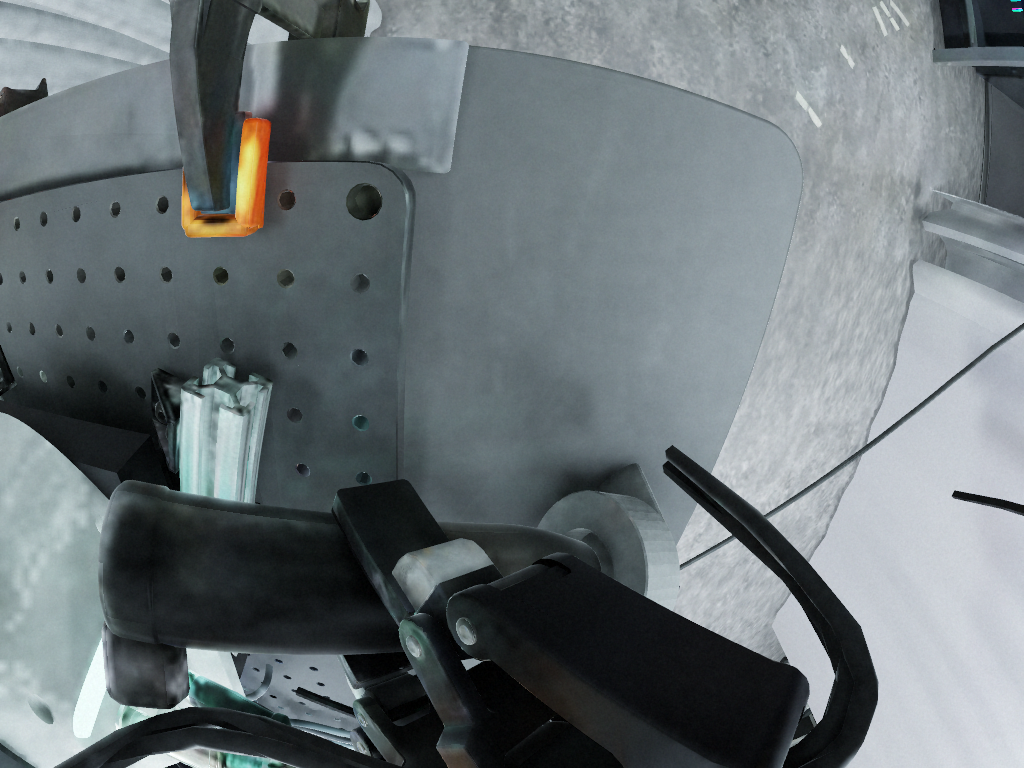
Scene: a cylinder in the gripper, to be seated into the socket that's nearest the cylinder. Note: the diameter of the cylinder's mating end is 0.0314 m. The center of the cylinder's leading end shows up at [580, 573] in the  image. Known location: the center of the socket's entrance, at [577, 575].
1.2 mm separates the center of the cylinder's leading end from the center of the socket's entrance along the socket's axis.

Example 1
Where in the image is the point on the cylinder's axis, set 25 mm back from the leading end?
[527, 579]

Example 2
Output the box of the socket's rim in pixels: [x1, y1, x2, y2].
[546, 528, 613, 622]

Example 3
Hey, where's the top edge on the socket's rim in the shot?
[577, 528]

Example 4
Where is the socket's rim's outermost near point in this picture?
[614, 574]

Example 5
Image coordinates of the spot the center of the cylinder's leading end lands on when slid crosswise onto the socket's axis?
[575, 575]

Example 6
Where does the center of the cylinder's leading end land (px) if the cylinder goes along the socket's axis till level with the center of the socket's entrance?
[582, 573]

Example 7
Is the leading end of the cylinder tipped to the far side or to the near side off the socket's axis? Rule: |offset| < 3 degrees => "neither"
neither

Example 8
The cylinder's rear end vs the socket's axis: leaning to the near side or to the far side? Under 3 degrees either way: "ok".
ok

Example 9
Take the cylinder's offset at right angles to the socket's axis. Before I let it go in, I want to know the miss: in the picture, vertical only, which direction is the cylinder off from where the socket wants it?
Up

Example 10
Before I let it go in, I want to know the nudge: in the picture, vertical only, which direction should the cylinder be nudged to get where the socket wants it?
Down

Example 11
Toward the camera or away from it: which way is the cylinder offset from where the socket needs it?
Toward

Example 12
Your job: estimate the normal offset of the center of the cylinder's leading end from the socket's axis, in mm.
3
